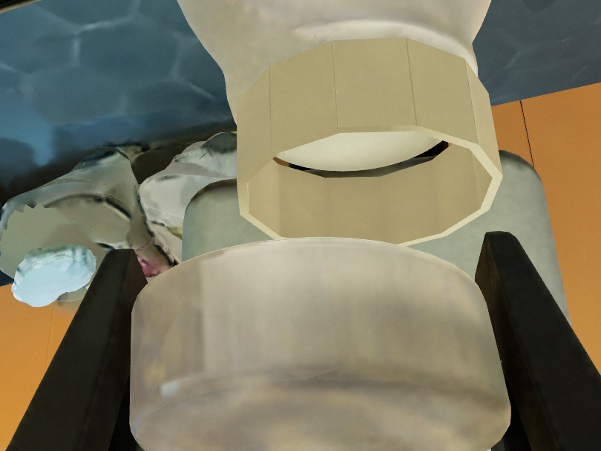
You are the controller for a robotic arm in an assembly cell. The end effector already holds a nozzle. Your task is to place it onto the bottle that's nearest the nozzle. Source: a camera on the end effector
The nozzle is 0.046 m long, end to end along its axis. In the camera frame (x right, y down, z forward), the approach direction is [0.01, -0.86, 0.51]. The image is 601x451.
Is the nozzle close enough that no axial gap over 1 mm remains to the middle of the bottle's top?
No
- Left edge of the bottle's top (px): (236, 203)
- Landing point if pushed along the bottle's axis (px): (300, 163)
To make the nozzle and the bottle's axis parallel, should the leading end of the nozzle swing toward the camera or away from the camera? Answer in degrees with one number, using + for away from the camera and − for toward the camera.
-1
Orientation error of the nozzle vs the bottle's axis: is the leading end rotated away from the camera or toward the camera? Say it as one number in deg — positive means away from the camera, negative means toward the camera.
1
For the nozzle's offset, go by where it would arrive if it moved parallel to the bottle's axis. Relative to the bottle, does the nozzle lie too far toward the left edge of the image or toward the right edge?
It lies too far toward the left edge.
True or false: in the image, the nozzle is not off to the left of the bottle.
False
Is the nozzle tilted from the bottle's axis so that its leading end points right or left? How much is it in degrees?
Right, 1 degree
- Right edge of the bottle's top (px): (500, 188)
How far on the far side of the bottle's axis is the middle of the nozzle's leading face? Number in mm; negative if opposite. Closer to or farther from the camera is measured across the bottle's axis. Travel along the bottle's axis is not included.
-10.6
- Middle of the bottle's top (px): (366, 196)
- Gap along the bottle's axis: 21.4 mm
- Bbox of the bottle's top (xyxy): [236, 124, 500, 251]
